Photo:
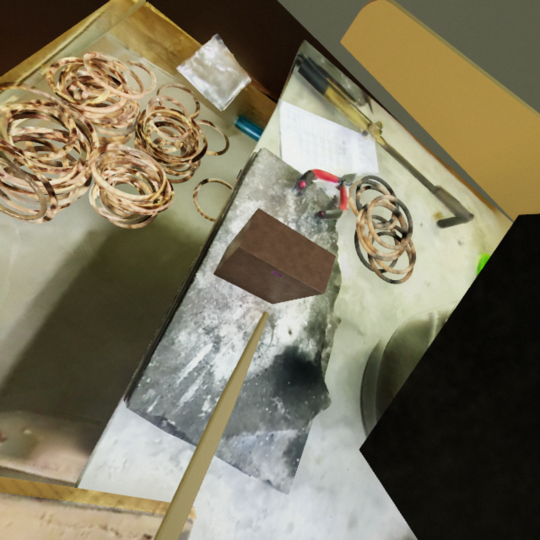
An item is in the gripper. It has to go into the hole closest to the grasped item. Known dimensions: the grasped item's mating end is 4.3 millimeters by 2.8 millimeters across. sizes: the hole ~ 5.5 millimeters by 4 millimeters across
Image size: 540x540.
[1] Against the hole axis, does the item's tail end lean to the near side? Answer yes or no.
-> yes

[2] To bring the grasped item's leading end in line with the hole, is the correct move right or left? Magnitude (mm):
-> left, 2 mm

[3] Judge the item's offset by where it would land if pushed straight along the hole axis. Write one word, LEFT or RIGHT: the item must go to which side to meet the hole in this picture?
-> LEFT

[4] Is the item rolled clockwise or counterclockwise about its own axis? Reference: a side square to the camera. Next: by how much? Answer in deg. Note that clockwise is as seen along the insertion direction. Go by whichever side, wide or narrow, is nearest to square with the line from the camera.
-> Unclear from this view: somewhere between 48 degrees clockwise and 4 degrees counterclockwise. I'd look again from closer, or from another side.

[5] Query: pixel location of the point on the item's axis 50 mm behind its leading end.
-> [216, 426]

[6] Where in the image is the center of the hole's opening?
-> [276, 274]

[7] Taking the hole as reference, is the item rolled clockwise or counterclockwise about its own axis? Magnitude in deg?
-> Unclear from this view: probably between 37 degrees clockwise and 16 degrees counterclockwise. I'd look again from closer, or from another side.

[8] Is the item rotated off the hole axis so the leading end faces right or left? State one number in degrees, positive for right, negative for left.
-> 3

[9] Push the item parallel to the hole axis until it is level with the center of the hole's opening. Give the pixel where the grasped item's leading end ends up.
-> [282, 271]

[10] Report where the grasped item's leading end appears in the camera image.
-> [266, 312]

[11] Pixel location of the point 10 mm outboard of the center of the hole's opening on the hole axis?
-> [270, 290]

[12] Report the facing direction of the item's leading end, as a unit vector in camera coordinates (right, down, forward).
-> [0.39, -0.82, 0.42]

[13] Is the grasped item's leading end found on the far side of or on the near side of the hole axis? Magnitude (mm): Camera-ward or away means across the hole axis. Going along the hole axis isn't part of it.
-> near side, 7 mm

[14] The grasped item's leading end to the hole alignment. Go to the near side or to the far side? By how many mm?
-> far side, 7 mm

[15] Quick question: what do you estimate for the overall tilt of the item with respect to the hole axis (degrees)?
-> 5 degrees
